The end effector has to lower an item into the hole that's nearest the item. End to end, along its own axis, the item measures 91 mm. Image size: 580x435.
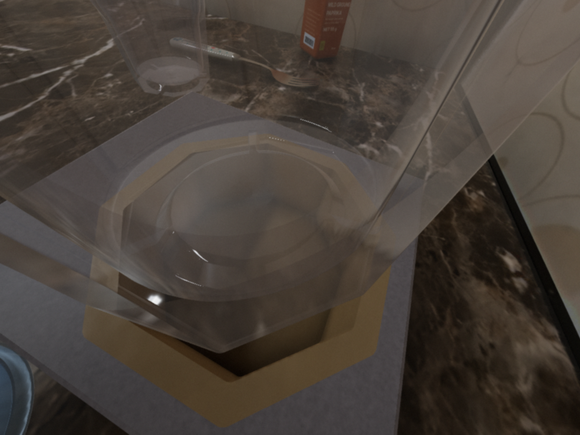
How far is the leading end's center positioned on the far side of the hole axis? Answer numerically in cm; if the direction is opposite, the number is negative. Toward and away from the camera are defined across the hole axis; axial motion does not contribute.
0.0

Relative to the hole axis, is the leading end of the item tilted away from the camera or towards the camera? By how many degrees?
Towards, 8 degrees

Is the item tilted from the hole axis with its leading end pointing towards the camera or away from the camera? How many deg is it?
Towards, 8 degrees

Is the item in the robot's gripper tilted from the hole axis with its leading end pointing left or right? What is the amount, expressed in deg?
Right, 7 degrees

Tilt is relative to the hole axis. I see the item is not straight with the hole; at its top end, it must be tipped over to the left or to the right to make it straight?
It must be tipped to the right.
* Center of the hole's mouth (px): (254, 222)
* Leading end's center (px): (253, 203)
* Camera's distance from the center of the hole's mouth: 6.5 cm
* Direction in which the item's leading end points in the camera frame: [0.01, 0.69, 0.72]
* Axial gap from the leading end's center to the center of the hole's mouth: 0.9 cm
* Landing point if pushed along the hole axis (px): (253, 221)
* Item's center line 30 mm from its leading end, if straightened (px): (250, 83)
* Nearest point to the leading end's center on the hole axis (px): (254, 204)
